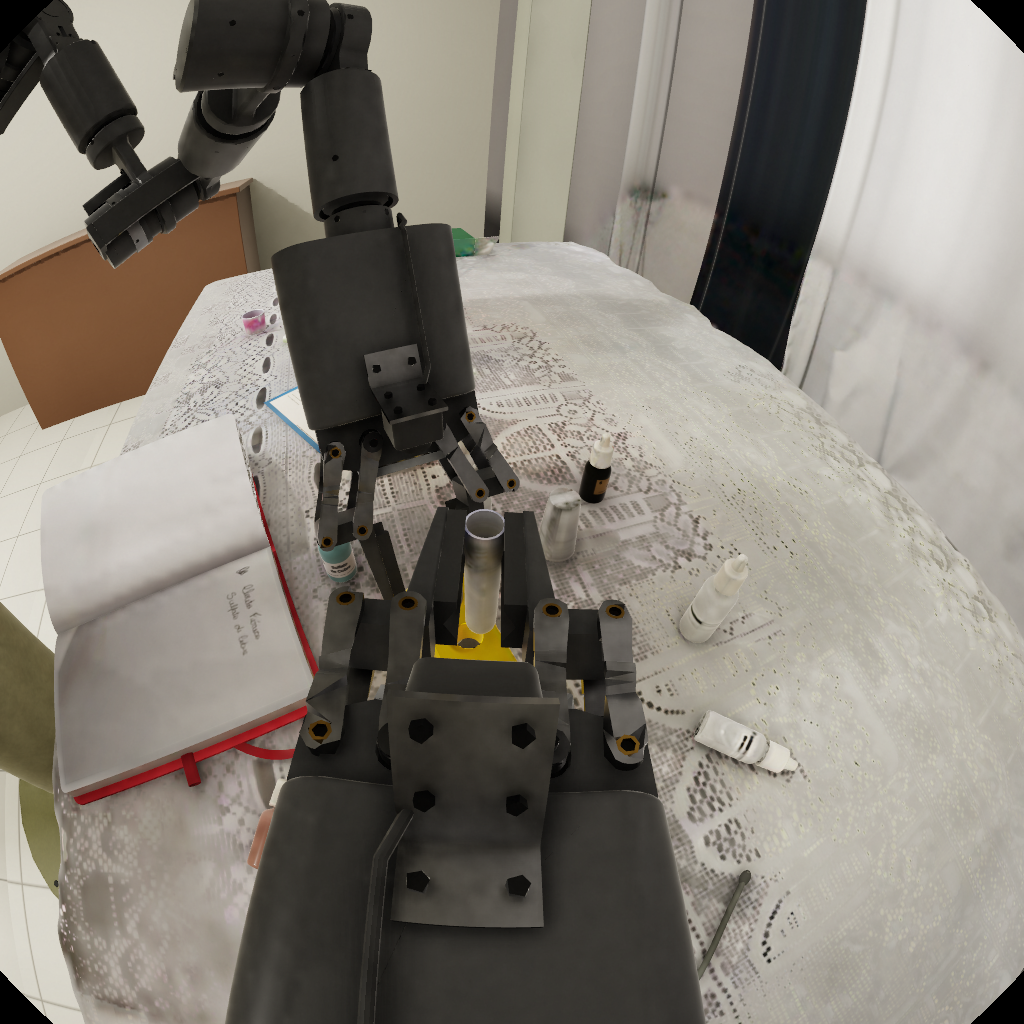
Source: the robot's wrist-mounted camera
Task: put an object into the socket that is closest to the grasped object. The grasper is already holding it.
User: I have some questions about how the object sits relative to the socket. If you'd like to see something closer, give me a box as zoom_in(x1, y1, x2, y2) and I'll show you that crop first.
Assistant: zoom_in(380, 530, 530, 680)
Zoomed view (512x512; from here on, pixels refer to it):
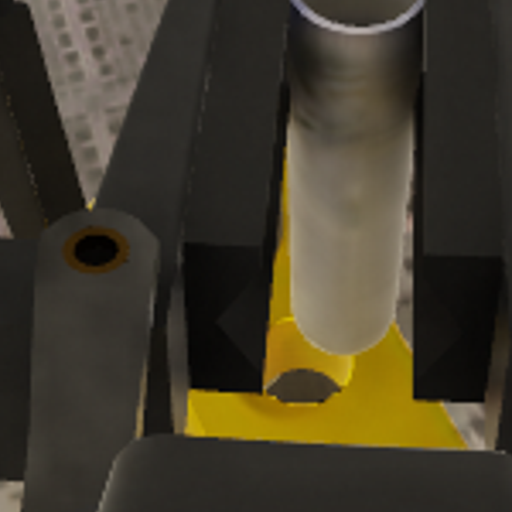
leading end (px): (342, 323)
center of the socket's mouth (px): (301, 360)
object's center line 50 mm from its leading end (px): (351, 119)
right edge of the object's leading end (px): (386, 324)
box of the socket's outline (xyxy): [253, 319, 350, 403]
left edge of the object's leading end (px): (299, 322)
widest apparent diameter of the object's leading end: 87 px
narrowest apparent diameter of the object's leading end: 73 px
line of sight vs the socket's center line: 29°
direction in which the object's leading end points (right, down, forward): [-0.08, 0.71, 0.70]
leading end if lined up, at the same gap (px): (301, 302)
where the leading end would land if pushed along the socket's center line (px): (340, 379)
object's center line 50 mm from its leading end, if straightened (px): (350, 126)

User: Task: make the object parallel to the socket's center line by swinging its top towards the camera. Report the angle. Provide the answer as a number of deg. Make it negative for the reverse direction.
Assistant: +1

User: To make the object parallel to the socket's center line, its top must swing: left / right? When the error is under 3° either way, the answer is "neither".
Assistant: neither

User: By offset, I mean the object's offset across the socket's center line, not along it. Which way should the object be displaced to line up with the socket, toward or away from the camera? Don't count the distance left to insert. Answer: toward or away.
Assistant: away

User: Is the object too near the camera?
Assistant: Yes
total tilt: 1°
